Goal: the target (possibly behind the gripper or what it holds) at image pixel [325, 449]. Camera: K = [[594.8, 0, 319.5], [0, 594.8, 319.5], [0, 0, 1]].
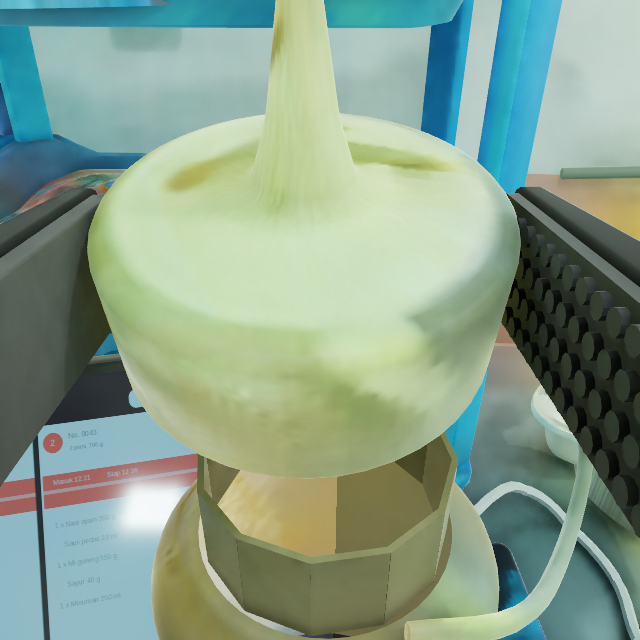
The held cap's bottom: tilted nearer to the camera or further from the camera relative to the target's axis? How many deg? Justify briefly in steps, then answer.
If it were straight, the held cap would be seen about 58° from end-on
It's seen about 45° from end-on
Its top leans 58 - 45 = 13° nearer to the camera, so its bottom points further from the camera
Answer: 13° further

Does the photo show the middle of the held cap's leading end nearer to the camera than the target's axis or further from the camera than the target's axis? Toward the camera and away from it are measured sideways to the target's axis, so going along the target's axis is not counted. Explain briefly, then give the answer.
Bottom at [307, 323], target at [325, 449]
Gap along the axis ≈ 37.1 mm
Pushed straight on, it lands at [309, 469]
Its miss has a component of 19.3 px nearer to the camera
Scale that way ≈ 3.33 px/mm
Offset = 19.3 / 3.33 = 5.8 mm
Answer: nearer

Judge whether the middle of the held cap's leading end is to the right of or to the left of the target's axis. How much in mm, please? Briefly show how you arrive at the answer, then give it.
Bottom at [307, 323], target at [325, 449]
Gap along the axis ≈ 37.1 mm
Pushed straight on, it lands at [309, 469]
Its miss has a component of 16.5 px to the left
Scale that way ≈ 4.57 px/mm
Offset = 16.5 / 4.57 = 3.6 mm
Answer: 3.6 mm left

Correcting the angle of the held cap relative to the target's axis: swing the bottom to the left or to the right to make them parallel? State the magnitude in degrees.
0°
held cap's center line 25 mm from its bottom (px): [304, 207]
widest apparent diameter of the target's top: 261 px
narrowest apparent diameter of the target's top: 190 px
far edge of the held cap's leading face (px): [309, 220]
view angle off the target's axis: 46°
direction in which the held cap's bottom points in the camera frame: [0.00, 0.71, 0.70]
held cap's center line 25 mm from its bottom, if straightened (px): [306, 190]
